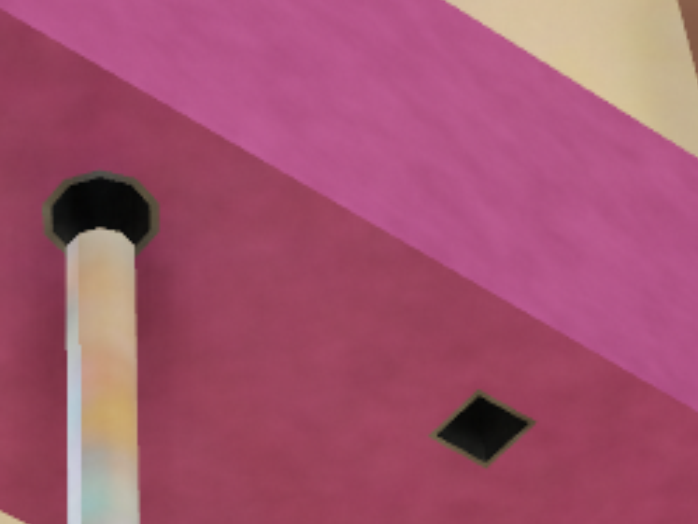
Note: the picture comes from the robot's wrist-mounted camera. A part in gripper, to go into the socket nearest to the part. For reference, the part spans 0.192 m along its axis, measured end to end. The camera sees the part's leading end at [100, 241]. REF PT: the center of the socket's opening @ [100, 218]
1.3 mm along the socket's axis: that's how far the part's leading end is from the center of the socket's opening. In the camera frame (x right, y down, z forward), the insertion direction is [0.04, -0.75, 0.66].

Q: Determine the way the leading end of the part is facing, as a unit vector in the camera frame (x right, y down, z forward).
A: [0.03, -0.81, 0.58]
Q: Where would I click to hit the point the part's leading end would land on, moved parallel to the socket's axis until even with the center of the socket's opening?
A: [100, 232]
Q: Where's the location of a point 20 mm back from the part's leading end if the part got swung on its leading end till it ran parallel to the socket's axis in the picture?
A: [100, 385]
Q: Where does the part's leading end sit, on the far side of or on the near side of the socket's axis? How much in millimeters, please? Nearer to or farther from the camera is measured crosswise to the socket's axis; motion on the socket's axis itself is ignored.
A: 1.6 mm to the far side
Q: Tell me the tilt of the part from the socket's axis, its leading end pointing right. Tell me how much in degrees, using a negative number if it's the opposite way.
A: 0
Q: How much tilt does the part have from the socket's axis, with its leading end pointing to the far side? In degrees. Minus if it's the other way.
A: -6
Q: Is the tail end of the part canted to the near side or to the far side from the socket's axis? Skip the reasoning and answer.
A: Far side
